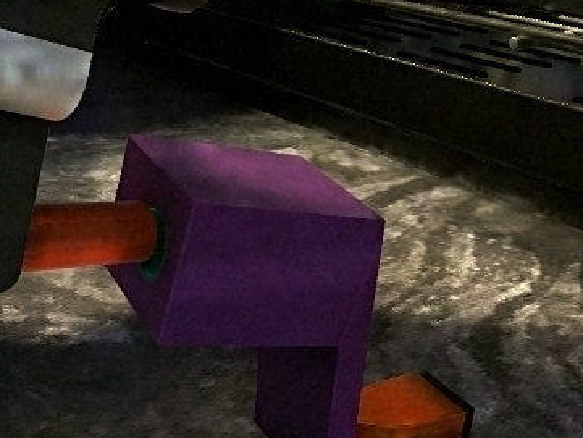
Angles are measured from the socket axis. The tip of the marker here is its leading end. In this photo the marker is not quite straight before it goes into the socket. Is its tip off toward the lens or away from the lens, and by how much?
Away from the lens, 9°

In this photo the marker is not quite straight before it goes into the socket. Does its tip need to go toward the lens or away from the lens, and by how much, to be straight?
Toward the lens, 9°

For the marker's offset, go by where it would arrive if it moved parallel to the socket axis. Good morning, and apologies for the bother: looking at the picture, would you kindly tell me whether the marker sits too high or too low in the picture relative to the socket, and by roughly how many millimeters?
Too high, by 1.8 mm

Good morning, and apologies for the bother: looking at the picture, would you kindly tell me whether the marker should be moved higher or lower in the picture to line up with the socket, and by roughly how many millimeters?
Lower, by 1.8 mm

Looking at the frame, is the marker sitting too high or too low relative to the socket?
Too high

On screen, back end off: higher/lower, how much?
Lower, 6°

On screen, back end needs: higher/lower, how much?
Higher, 6°

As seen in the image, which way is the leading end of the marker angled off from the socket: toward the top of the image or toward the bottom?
top
